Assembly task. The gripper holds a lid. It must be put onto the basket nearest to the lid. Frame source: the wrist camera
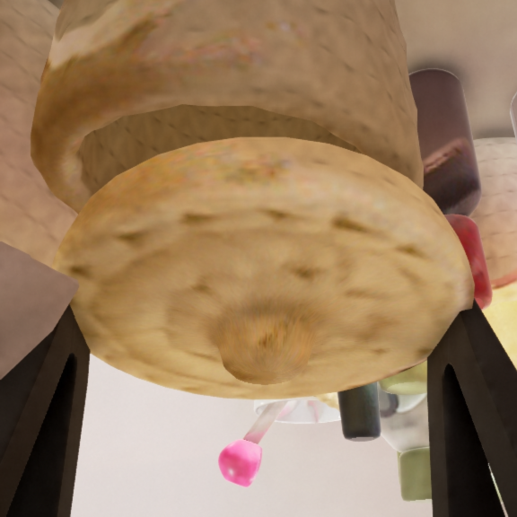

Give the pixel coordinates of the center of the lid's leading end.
(265, 261)
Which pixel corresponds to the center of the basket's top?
(237, 203)
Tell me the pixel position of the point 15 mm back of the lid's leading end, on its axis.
(265, 329)
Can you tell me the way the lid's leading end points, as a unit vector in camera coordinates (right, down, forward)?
[-0.02, -0.82, 0.57]
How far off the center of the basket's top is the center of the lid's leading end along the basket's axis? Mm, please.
14 mm
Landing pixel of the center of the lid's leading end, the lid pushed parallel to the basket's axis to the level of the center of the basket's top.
(266, 203)
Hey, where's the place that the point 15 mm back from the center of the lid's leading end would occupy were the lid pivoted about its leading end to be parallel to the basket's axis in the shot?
(264, 332)
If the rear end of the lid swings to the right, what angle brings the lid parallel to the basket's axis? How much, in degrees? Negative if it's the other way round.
0
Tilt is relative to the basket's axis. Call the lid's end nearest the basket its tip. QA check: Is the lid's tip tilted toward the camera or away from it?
The tip is tilted 6° away from the camera.
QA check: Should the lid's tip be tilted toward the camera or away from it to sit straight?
The tip should be tilted 6° toward the camera.
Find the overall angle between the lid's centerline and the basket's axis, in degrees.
6
